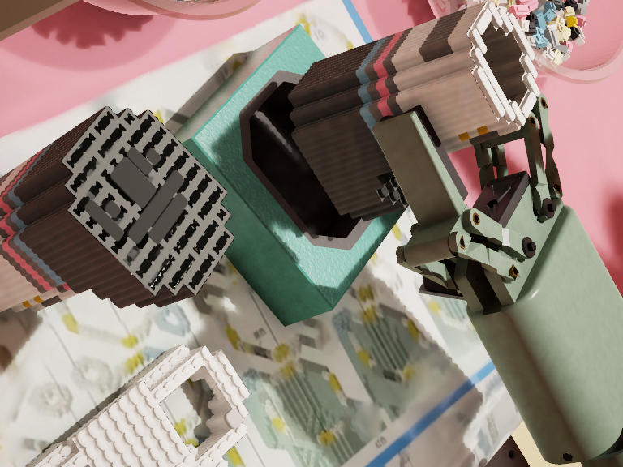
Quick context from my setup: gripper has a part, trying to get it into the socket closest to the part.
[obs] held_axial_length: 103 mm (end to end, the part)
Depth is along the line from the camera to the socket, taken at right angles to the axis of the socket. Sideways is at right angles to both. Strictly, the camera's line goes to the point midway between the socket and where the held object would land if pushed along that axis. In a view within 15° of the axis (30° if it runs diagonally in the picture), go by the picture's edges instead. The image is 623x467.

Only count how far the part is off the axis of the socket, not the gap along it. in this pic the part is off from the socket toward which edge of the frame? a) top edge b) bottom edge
a

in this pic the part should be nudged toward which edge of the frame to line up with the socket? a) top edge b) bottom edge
b

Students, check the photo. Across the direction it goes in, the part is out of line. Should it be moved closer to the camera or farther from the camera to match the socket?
Closer

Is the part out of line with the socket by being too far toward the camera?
No

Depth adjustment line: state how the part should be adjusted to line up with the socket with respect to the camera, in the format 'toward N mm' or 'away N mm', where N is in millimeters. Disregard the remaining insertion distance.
toward 2.5 mm

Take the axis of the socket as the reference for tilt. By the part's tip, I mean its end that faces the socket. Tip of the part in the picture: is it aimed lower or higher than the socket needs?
higher

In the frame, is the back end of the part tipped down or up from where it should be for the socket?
down

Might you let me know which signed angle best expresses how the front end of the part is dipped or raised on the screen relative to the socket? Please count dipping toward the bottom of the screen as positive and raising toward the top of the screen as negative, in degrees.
-6°

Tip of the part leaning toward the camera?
Yes
